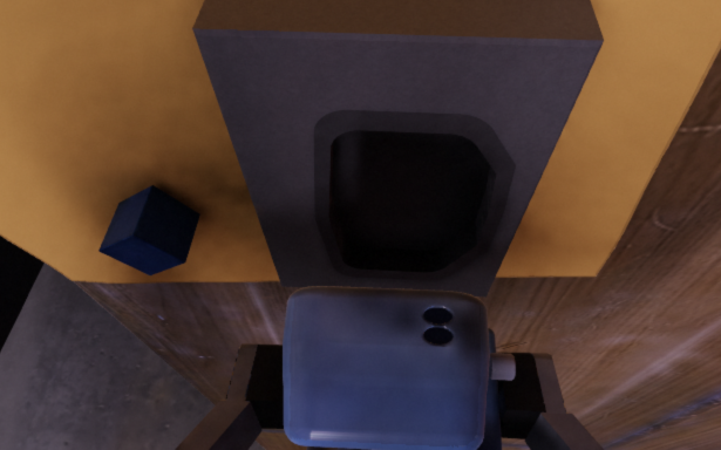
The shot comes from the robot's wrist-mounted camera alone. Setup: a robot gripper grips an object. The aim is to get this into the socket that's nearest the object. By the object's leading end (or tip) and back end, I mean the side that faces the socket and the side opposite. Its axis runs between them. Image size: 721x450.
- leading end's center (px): [394, 322]
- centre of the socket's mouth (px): [406, 215]
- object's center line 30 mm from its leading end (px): [392, 437]
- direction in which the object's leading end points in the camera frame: [0.04, -0.92, 0.40]
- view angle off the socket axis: 56°
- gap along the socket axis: 47.1 mm
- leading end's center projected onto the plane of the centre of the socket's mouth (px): [398, 191]
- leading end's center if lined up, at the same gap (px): [404, 340]
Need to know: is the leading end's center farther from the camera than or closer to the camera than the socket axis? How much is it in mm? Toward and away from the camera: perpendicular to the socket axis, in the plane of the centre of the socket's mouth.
closer, 14.6 mm
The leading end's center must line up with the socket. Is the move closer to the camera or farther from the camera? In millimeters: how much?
farther, 14.6 mm
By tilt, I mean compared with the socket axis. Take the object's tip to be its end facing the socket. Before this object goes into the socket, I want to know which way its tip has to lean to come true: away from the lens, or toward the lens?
Away from the lens
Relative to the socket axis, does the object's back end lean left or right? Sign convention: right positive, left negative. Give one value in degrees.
0
